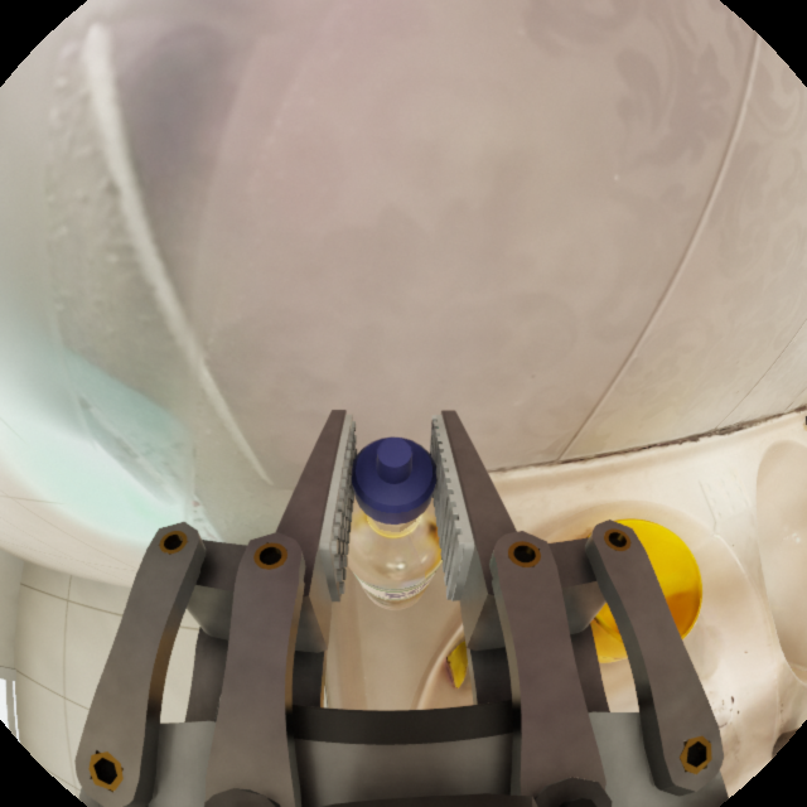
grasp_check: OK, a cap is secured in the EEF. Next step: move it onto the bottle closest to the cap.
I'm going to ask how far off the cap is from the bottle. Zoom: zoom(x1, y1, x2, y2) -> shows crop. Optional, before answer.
zoom(320, 400, 480, 560)
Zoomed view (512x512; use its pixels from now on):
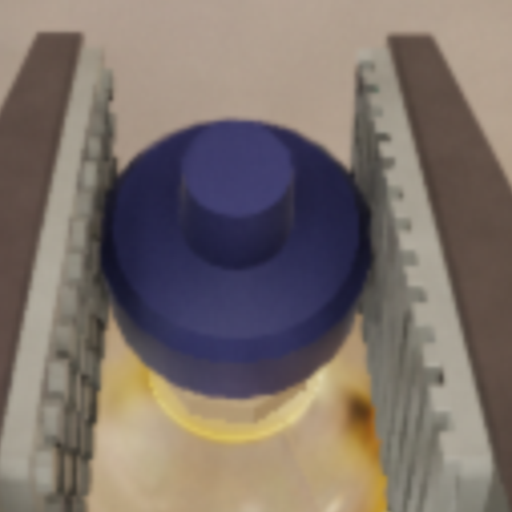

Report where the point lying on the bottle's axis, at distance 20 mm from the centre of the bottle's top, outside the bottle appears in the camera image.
(233, 257)

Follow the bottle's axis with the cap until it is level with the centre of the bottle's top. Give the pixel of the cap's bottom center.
(236, 359)

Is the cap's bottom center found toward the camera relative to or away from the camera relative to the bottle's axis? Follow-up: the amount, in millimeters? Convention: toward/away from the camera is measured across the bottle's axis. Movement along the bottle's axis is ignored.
4 mm toward

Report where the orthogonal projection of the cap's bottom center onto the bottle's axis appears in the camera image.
(233, 246)

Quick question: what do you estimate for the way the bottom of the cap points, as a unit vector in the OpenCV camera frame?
[-0.03, 0.62, 0.79]

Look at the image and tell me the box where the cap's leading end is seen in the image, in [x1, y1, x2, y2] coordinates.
[107, 169, 361, 399]

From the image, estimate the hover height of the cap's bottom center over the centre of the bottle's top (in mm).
23

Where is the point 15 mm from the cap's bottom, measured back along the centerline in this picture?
(236, 208)

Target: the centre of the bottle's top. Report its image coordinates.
(234, 330)

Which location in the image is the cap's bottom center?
(235, 279)

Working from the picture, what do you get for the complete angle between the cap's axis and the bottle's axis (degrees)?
1
